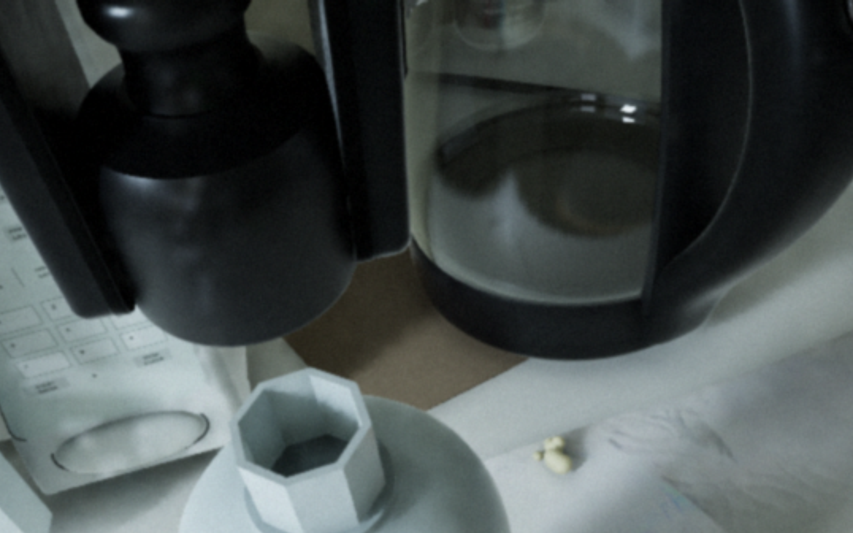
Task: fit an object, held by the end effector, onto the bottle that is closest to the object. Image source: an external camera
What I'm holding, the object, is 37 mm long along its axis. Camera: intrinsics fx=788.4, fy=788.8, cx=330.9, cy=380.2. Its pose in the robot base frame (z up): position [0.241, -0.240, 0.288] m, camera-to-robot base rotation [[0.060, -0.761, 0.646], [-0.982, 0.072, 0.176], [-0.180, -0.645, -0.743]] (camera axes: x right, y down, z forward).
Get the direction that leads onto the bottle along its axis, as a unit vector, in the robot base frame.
[0.00, 0.00, -1.00]
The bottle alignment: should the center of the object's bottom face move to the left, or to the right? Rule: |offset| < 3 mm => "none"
none
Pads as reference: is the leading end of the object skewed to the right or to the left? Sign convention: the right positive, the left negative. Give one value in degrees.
-0.1
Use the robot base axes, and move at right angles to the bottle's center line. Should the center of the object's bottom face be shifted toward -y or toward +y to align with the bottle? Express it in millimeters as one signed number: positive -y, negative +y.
-1
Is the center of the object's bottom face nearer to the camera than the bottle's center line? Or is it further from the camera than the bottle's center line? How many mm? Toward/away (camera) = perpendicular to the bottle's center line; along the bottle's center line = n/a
2 mm nearer
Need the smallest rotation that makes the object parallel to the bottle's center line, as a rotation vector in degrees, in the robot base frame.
[-4, 4, 0]
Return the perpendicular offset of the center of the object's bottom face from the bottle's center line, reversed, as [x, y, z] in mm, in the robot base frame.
[1.3, 0.9, 0.0]
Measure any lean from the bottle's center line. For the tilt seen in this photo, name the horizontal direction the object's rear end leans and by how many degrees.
Right, 2.4°
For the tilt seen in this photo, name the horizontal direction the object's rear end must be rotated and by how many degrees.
Left, 2.4°
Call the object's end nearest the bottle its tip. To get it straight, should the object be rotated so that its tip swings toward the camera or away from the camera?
Toward the camera
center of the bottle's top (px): [298, 423]
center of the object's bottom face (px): [246, 262]
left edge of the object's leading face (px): [133, 296]
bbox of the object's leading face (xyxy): [133, 187, 360, 351]
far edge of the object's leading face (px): [222, 193]
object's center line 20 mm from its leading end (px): [205, 118]
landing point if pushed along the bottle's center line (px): [303, 429]
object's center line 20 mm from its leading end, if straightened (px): [194, 112]
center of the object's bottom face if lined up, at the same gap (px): [240, 256]
